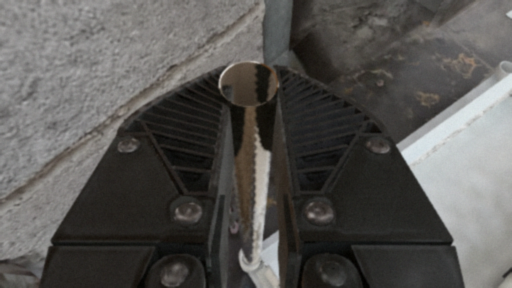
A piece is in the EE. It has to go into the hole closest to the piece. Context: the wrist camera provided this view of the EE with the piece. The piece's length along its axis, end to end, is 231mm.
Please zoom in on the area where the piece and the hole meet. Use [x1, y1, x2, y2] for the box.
[200, 188, 300, 288]
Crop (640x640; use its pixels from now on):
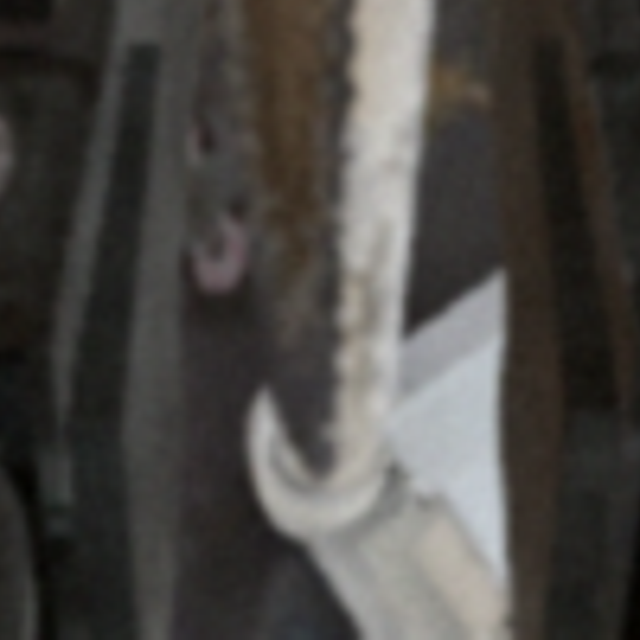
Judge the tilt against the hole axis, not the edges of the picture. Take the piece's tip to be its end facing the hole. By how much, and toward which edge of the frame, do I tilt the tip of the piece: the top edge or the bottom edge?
3° toward the top edge
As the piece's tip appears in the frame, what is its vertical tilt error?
Tip tilted down
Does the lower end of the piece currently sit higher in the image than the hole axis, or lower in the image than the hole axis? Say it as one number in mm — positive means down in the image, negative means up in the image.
0
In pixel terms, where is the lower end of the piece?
[332, 433]
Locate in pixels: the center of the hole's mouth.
[320, 433]
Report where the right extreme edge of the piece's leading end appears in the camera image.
[389, 433]
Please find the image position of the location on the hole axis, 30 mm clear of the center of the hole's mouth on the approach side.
[319, 402]
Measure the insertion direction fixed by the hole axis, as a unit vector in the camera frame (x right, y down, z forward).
[-0.02, 0.44, 0.90]
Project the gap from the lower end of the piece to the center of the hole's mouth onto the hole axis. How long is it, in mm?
Unclear from nearly end-on: roughly 0 to 21 mm. A side view would settle it.
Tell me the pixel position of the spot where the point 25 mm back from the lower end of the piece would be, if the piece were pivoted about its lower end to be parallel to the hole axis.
[333, 407]
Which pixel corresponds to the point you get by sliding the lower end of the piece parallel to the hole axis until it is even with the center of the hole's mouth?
[332, 436]
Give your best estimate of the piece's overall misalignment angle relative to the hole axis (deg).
3°
